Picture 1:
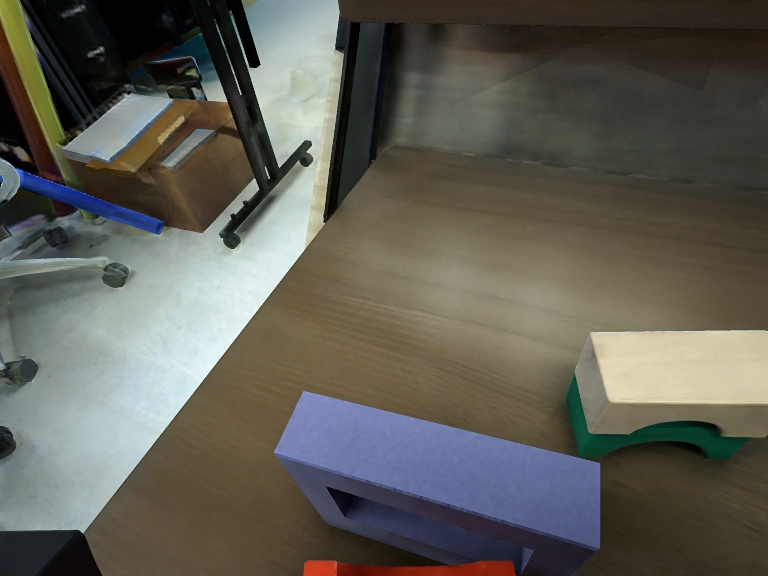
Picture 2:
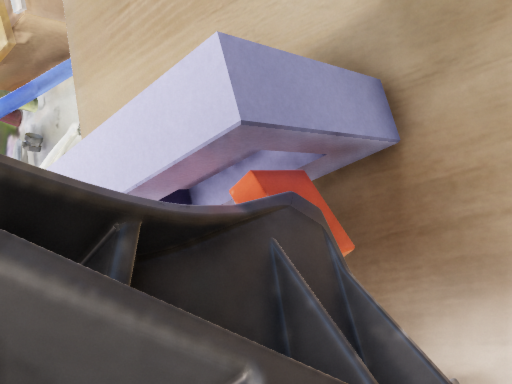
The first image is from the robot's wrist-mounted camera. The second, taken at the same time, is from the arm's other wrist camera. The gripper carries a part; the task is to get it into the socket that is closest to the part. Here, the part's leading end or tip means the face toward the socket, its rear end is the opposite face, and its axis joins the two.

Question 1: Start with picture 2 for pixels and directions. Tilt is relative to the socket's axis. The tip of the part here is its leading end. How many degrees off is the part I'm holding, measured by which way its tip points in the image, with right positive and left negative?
-16°

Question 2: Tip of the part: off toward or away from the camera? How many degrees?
Away, 8°

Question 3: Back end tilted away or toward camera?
toward

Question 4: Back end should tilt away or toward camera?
away

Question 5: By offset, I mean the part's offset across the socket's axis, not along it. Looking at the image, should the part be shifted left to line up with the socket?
No
